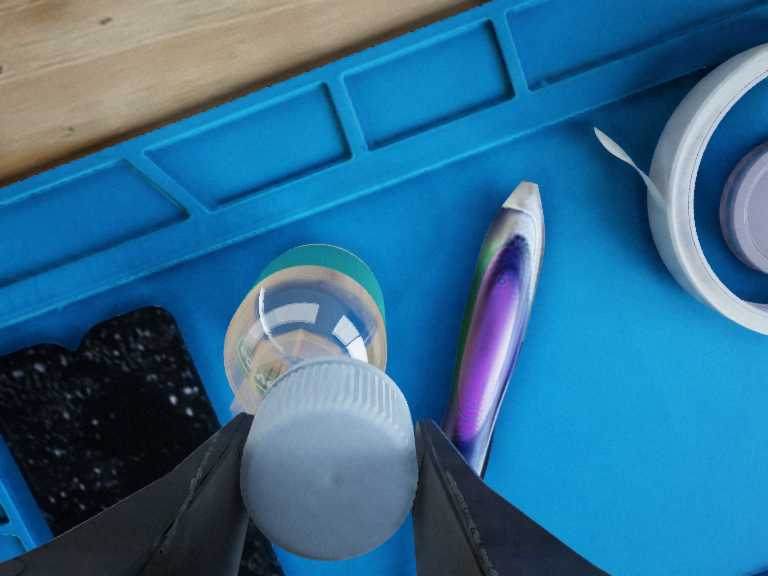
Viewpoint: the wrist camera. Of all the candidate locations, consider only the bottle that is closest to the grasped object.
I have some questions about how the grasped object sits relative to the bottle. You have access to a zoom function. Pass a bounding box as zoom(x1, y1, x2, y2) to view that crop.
zoom(100, 186, 490, 576)
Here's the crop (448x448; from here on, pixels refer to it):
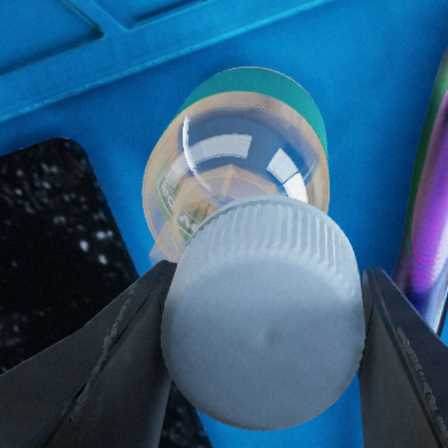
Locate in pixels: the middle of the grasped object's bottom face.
[268, 280]
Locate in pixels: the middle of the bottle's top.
[218, 259]
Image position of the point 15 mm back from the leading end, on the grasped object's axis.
[264, 318]
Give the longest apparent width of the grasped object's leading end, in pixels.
180
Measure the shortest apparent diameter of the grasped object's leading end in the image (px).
167
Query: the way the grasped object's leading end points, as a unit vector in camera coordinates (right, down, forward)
[-0.02, -0.22, 0.98]
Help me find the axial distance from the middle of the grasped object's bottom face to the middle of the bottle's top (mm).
13
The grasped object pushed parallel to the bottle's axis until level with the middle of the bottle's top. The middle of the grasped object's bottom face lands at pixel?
[271, 252]
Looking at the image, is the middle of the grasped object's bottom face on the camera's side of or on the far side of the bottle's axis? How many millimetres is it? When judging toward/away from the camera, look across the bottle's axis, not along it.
3 mm to the camera's side
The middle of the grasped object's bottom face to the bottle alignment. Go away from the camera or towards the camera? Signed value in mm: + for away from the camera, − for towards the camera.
3
